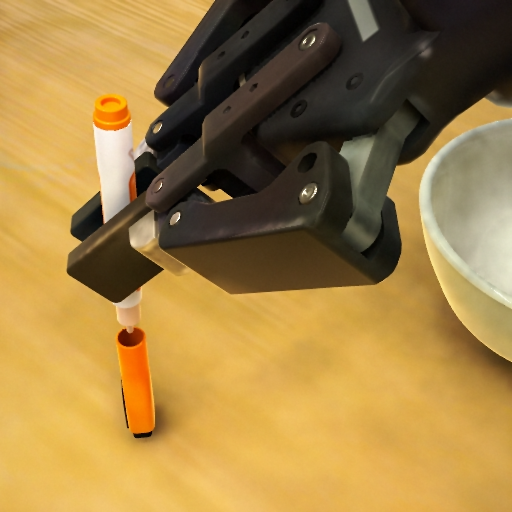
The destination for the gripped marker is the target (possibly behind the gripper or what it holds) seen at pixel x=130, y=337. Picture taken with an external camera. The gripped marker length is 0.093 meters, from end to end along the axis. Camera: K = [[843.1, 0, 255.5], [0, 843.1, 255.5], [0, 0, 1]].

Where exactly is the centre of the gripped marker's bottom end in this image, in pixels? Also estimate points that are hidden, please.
x=130, y=332
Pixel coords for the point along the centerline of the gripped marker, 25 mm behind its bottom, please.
x=126, y=280
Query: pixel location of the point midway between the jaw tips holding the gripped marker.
x=95, y=261
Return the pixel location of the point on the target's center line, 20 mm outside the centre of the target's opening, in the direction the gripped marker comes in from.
x=125, y=296
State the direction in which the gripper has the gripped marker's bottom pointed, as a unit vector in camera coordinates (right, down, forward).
[-0.05, 0.73, 0.68]
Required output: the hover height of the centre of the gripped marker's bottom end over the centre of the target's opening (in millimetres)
2.2
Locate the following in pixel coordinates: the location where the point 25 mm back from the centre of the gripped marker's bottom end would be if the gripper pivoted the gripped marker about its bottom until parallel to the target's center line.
x=123, y=280
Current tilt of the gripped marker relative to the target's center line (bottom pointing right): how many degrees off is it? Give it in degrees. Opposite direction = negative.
-2
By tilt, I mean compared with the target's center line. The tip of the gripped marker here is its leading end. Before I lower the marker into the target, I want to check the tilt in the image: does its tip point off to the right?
No
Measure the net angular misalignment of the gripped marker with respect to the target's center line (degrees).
3
